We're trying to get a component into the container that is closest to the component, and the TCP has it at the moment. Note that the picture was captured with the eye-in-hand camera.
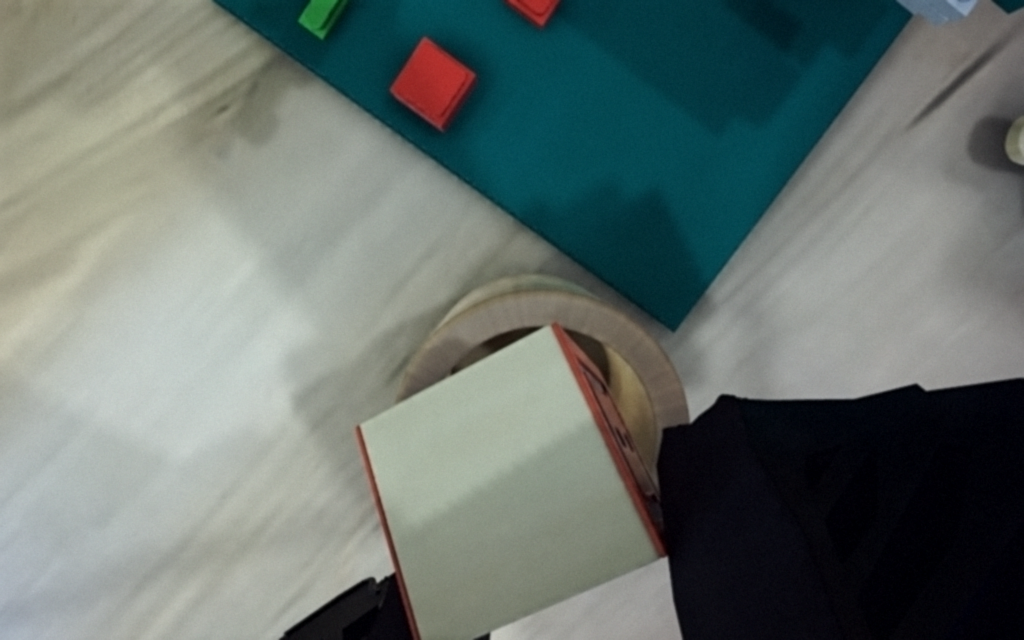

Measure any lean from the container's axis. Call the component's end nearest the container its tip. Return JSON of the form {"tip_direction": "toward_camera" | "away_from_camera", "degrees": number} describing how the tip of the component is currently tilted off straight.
{"tip_direction": "away_from_camera", "degrees": 29}
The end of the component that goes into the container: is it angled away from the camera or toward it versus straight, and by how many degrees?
Away from the camera, 29°
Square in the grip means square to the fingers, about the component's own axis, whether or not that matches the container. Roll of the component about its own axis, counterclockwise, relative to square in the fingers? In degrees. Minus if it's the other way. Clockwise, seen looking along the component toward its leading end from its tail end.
0
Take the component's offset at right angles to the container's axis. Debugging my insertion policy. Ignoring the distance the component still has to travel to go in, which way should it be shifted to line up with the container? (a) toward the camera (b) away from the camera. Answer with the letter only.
a
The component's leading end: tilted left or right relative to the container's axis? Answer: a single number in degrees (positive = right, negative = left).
15
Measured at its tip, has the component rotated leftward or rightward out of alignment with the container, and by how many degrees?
Rightward, 15°
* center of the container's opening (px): (541, 440)
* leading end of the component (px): (554, 487)
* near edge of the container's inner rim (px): (519, 328)
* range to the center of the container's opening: 11.1 cm
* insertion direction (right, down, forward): [-0.01, -0.13, 0.99]
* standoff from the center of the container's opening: 16.7 mm
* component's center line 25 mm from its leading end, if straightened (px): (572, 577)
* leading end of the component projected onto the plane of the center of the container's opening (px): (547, 450)
